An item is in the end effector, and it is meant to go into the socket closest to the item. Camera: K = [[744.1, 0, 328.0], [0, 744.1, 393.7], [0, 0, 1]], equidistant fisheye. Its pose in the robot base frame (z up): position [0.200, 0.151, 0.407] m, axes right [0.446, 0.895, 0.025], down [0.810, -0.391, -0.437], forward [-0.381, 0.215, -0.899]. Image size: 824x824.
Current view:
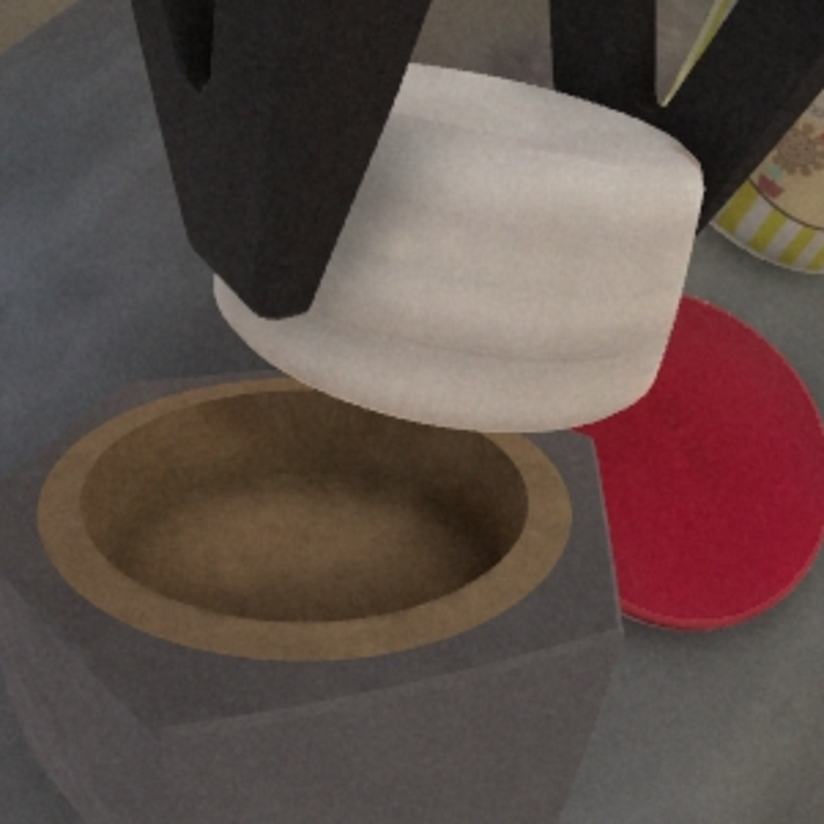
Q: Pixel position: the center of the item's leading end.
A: (439, 309)

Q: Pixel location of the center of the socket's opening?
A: (304, 476)

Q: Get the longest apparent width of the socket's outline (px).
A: 449

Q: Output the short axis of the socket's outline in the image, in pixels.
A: 232

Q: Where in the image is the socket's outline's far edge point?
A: (321, 390)

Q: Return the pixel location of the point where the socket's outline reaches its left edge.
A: (93, 464)

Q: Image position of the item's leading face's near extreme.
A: (452, 438)

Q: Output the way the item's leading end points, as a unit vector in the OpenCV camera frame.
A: [-0.11, 0.84, 0.53]

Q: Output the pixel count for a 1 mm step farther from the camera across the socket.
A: 4.9

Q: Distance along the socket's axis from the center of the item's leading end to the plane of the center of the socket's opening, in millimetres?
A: 18.0 mm

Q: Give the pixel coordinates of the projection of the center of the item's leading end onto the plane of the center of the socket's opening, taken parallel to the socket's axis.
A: (426, 478)

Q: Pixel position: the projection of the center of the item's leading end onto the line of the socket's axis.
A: (304, 307)

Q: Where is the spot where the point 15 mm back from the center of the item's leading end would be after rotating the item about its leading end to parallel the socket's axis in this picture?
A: (448, 149)

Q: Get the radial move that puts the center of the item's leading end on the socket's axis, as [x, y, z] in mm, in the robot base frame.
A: [-5.8, -11.2, -0.2]

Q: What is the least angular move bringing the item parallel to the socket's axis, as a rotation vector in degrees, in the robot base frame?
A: [0, -10, 4]

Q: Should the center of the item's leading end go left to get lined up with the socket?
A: yes

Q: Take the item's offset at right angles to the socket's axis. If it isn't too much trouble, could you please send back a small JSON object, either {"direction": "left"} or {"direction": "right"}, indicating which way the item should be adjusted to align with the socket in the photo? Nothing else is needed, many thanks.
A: {"direction": "left"}

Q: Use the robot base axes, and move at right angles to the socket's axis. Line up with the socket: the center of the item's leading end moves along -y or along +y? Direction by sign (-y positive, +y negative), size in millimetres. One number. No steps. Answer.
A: 11.2

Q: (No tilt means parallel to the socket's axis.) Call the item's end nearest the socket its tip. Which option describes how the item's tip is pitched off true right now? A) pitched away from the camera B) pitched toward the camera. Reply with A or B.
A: A

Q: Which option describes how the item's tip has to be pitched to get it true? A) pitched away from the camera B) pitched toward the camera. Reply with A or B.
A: B

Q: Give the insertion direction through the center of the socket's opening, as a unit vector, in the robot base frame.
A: [0.59, -0.29, -0.76]

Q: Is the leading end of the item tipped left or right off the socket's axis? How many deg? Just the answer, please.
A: 6 degrees left
